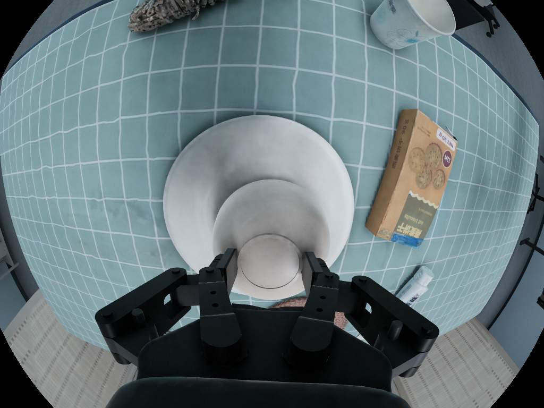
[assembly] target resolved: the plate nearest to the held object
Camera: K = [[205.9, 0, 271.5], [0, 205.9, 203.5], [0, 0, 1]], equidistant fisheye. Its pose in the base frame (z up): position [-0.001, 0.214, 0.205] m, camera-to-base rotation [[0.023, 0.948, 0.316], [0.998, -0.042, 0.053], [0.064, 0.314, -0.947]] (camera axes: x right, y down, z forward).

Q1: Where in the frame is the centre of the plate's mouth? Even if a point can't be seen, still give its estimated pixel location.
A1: (259, 219)
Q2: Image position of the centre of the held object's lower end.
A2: (271, 237)
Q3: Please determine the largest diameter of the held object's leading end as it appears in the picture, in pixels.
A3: 114 px
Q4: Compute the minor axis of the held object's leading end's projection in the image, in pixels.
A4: 106 px
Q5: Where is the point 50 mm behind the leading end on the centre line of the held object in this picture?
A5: (270, 261)
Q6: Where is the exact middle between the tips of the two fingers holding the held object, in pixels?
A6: (269, 264)
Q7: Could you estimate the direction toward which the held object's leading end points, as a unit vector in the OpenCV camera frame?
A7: [0.02, -0.20, 0.98]
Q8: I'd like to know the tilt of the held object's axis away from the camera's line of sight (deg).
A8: 21.2°
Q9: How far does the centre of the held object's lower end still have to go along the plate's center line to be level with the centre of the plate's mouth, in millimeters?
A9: Can't tell exactly at this size: roughly 2 to 23 mm. A closer look would help.
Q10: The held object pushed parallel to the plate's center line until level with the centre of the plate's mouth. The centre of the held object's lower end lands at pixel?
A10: (270, 233)
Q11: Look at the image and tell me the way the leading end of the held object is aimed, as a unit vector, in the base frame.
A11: [0.12, 0.08, -0.99]
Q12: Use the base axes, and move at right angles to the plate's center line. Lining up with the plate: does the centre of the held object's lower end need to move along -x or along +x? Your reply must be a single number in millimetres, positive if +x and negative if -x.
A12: -16
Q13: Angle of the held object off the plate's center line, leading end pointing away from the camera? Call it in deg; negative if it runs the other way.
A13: 6.9
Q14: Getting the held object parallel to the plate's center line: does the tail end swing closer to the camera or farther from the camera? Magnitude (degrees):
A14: Farther, 6.9°
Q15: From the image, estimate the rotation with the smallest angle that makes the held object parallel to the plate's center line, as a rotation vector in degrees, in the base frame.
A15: [-4, 7, 0]
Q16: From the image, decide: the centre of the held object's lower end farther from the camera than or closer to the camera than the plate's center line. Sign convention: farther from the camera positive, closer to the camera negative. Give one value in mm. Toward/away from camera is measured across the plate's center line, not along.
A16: 17
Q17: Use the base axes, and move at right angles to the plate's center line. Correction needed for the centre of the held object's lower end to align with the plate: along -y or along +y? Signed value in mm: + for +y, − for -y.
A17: -11
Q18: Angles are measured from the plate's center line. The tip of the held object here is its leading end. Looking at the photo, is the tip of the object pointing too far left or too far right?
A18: It's pointing too far right.
